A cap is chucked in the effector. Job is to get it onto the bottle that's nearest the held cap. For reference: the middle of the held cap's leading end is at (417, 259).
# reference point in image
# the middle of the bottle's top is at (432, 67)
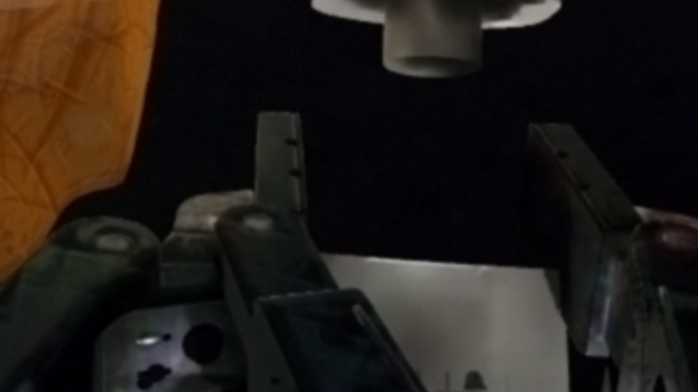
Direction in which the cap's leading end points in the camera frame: [0.07, -0.96, 0.27]
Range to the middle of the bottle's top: 17.5 cm
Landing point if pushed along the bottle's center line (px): (420, 55)
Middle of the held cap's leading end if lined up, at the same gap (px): (430, 261)
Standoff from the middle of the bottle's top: 34.9 mm

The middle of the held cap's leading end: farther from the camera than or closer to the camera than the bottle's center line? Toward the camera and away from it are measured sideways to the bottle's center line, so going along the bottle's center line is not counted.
Closer

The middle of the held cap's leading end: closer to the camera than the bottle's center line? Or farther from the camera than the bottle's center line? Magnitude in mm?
Closer, 9.4 mm

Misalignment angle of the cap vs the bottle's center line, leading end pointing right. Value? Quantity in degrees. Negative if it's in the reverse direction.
0.1
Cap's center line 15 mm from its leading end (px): (416, 355)
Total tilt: 0.4°
